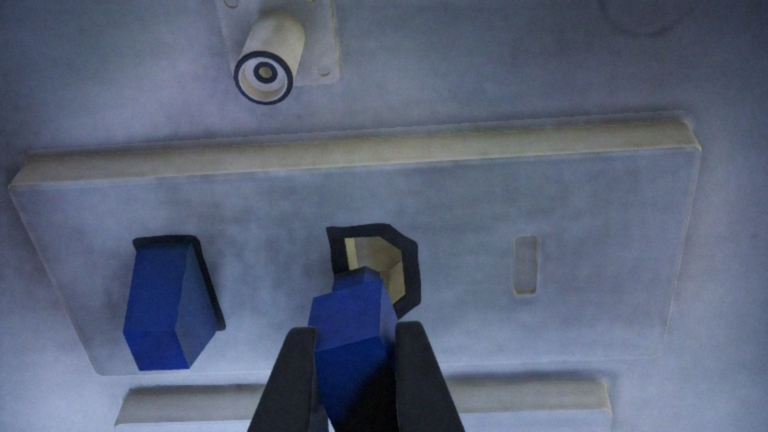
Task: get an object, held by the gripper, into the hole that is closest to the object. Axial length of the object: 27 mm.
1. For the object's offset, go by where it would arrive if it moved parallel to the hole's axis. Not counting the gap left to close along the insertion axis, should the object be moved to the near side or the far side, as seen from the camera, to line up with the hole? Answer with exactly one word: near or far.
near
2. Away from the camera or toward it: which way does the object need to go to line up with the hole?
toward
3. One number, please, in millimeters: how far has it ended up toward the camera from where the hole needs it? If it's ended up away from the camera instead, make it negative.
-2.9 mm
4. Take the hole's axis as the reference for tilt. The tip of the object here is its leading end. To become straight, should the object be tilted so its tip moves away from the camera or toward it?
It should be tilted so its tip moves toward the camera.
